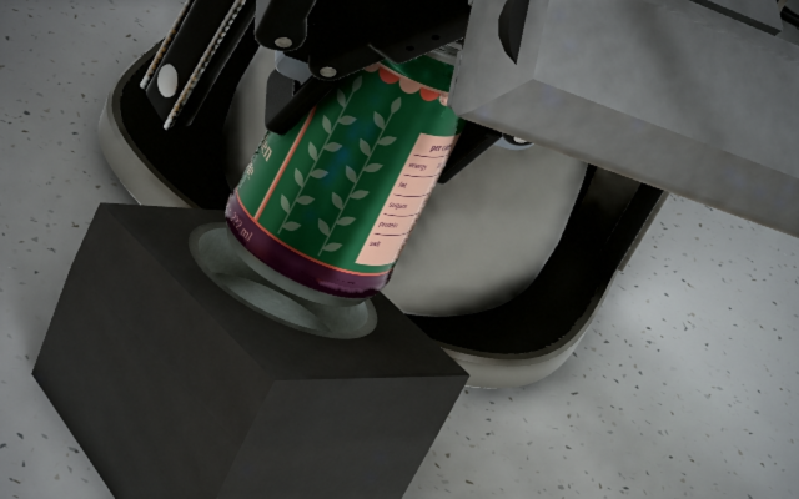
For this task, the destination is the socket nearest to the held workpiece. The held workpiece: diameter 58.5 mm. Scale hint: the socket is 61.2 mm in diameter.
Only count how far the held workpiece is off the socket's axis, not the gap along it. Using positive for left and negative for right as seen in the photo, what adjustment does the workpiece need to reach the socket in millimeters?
+1.5 mm
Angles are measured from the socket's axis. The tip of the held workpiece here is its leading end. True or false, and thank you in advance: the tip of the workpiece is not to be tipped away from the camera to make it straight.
True
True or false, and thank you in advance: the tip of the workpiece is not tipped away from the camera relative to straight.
False
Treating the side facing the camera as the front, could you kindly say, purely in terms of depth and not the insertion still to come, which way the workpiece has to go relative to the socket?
Toward the back
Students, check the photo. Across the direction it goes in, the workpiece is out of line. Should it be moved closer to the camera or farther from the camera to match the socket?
Farther
